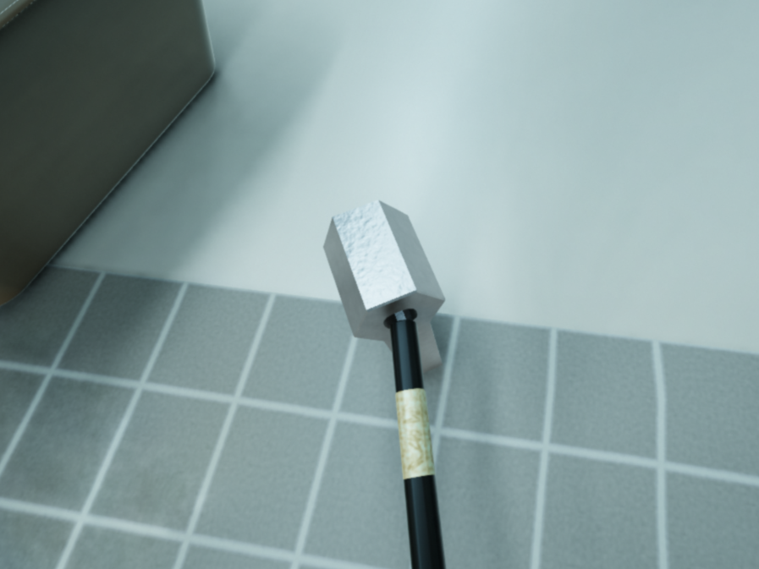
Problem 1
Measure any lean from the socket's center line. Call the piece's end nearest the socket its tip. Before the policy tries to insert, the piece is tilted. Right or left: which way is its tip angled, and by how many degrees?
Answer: Right, 14 degrees
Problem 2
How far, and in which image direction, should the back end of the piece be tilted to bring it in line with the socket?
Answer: 14° to the right
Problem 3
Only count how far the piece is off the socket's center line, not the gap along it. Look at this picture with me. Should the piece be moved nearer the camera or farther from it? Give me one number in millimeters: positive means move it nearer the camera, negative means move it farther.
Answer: -2.8 mm
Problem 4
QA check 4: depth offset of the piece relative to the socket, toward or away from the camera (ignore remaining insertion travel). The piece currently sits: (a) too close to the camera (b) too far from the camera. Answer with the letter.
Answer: a
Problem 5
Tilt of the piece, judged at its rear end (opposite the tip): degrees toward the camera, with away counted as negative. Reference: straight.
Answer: -2°
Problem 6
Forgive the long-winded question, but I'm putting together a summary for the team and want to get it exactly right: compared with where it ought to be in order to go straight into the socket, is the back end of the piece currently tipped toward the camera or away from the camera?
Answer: Away
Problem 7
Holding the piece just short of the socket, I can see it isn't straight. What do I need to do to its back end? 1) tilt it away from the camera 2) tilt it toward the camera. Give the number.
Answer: 2
